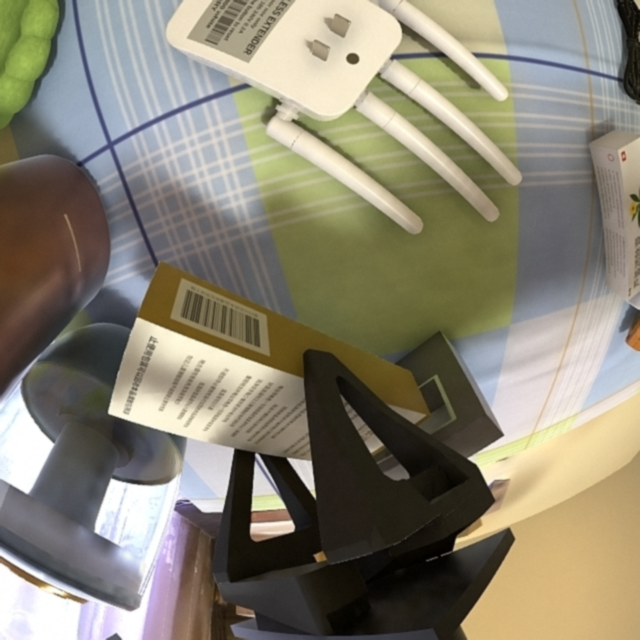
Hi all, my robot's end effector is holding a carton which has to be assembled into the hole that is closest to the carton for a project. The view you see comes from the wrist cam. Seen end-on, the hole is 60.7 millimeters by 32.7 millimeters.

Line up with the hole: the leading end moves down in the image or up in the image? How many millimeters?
Up, 4.1 mm
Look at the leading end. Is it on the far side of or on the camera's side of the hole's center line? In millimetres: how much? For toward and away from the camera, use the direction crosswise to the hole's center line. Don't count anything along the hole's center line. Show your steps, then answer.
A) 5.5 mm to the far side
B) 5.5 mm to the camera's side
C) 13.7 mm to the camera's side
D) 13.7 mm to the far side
Leading end at [383, 421], hole at [400, 424]
Gap along the axis ≈ 7.8 mm
Pushed straight in, it lands at [390, 426]
Its miss has a component of 6.5 px away from the camera
Scale that way ≈ 1.19 px/mm
Offset = 6.5 / 1.19 = 5.5 mm
Answer: A
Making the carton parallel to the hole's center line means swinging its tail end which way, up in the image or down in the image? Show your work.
Leading end at [383, 421]
50 mm back along its center line: [317, 404]
If it were straight, that would be at [325, 380]
The difference has a component of 24.1 px down in the image
At about 1.99 px/mm, that's 24.1 / 1.99 = 12.1 mm
Its tail end leans asin(12.1 / 50) = 14° that way, so its leading end points up in the image
Answer: Up
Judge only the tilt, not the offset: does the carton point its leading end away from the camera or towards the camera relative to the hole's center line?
Away
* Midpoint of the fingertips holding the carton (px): [279, 393]
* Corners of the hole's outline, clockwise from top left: [357, 427], [433, 378], [451, 419], [364, 468]
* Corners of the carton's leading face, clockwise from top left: [344, 423], [410, 370], [432, 416], [356, 466]
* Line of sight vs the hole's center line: 42°
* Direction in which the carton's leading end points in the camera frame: [0.78, 0.36, 0.51]
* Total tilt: 15°
